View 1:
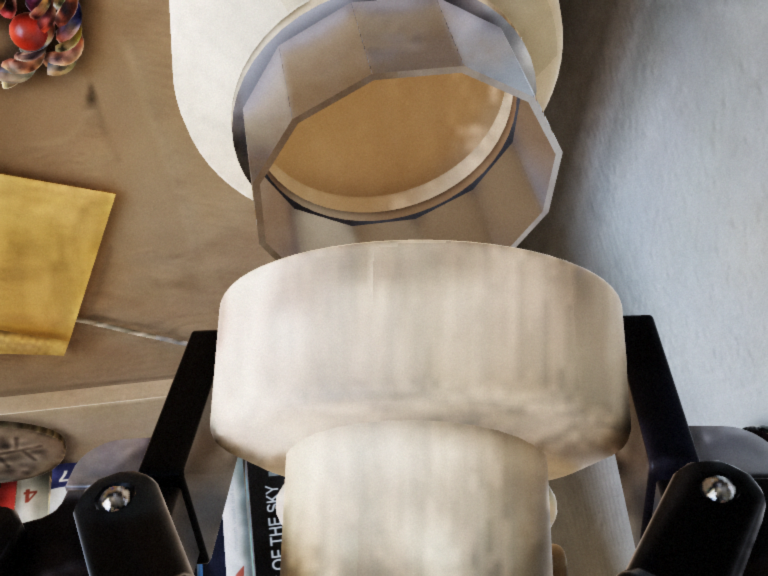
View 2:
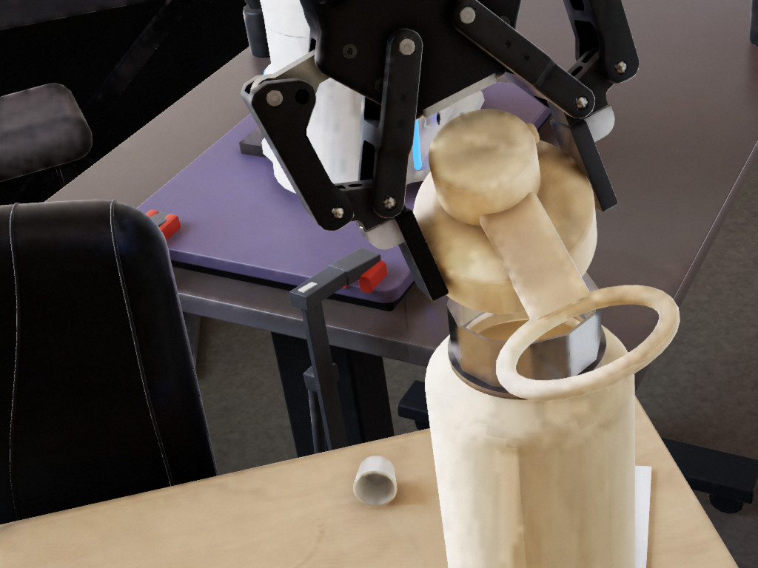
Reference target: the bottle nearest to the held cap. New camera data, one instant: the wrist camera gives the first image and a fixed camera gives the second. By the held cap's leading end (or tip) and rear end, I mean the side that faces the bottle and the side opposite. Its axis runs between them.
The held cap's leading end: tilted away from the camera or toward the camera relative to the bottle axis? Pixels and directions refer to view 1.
Toward

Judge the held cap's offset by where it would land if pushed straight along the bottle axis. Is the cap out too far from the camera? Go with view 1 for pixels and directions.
No

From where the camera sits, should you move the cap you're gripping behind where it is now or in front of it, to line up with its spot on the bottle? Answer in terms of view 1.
Behind
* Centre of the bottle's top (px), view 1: (408, 198)
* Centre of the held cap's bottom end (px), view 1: (419, 315)
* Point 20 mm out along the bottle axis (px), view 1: (429, 270)
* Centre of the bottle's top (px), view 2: (522, 298)
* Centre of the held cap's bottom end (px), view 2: (508, 239)
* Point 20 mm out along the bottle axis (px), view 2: (519, 258)
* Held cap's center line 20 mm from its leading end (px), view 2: (502, 211)
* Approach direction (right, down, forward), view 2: [0.12, 0.82, 0.56]
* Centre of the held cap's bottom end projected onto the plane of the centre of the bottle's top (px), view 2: (513, 300)
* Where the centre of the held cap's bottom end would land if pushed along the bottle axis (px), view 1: (387, 201)

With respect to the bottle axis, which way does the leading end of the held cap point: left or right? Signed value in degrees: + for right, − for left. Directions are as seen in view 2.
+4

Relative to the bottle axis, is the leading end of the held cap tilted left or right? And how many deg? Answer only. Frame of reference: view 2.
Right, 4 degrees
